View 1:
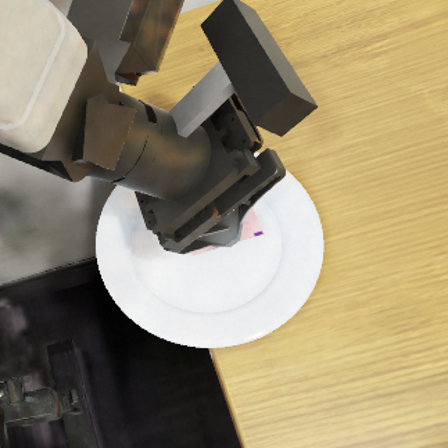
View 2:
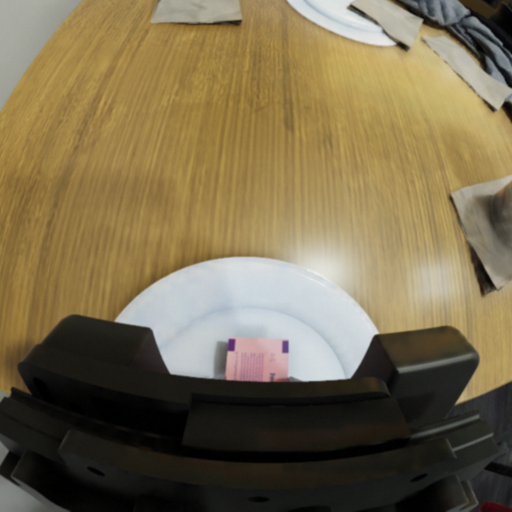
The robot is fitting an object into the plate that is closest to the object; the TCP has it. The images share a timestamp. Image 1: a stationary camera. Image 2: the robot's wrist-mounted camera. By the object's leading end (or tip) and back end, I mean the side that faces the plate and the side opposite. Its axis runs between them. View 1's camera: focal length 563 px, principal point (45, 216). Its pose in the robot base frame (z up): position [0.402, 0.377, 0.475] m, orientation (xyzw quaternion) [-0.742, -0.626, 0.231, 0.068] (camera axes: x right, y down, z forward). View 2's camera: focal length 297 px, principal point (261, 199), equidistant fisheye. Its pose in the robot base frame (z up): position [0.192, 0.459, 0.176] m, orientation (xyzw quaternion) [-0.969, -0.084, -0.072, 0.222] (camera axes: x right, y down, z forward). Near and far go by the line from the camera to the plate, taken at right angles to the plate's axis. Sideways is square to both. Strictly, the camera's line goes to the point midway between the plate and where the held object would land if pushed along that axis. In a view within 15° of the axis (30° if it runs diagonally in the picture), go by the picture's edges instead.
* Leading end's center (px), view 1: (221, 229)
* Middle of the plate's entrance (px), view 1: (204, 237)
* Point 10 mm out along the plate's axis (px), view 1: (204, 233)
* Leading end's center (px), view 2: (256, 391)
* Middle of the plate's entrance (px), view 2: (252, 411)
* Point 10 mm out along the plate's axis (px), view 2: (255, 416)
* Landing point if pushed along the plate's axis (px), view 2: (254, 388)
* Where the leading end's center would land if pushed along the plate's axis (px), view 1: (221, 232)
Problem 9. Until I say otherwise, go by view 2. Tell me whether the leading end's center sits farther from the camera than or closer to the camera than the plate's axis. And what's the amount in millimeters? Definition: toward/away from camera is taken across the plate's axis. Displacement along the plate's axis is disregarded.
12.0 mm closer
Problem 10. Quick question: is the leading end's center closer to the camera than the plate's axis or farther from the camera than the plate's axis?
Closer
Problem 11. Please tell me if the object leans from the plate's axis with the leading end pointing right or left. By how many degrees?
8 degrees right
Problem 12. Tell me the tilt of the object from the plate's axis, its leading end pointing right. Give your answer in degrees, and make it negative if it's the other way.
8
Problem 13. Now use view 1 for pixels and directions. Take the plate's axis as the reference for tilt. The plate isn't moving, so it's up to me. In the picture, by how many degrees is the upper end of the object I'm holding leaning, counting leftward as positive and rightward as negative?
3°
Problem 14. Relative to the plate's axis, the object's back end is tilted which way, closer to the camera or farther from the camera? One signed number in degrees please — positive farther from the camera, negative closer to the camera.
8
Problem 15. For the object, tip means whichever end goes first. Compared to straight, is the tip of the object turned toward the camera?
Yes
